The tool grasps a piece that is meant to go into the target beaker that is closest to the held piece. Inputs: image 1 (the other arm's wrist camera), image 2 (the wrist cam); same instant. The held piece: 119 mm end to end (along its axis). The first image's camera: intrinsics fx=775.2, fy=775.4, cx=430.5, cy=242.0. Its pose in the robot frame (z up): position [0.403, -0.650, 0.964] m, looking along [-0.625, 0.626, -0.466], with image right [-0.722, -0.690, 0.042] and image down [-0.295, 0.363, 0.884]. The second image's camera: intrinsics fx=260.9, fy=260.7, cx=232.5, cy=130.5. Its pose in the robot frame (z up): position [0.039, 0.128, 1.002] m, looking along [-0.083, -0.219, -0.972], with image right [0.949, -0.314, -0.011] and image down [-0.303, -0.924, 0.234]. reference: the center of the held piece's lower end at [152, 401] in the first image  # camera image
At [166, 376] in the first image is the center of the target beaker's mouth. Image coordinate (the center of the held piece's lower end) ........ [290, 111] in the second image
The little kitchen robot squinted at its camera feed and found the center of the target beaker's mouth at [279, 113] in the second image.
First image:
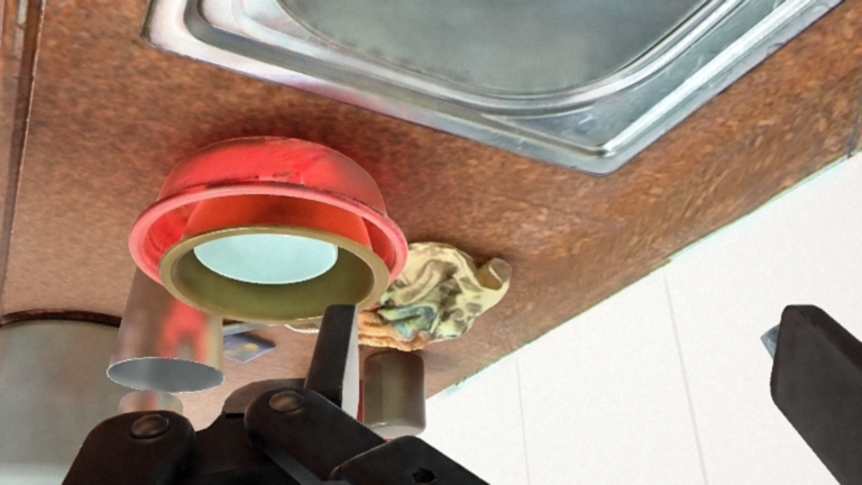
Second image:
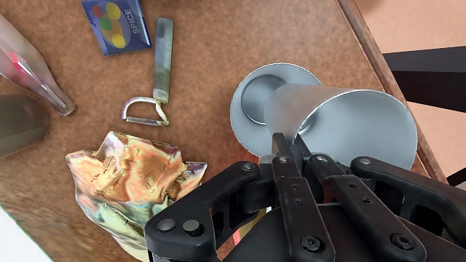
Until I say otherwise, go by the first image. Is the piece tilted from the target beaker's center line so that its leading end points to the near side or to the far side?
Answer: Far side
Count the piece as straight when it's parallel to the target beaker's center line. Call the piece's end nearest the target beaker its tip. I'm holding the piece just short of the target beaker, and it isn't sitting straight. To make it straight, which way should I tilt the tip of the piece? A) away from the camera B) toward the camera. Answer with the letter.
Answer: B
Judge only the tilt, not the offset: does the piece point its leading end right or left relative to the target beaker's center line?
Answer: Right
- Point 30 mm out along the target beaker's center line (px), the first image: [163, 405]
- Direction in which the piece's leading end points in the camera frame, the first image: [-0.05, -0.81, 0.58]
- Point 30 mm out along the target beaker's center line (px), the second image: [284, 119]
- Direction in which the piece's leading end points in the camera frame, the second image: [-0.11, -0.30, 0.95]
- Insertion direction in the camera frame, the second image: [0.01, -0.23, 0.97]
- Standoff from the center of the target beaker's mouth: 26 mm
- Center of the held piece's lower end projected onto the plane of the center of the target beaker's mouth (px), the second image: [286, 107]
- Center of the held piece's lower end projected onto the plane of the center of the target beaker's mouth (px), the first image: [156, 375]
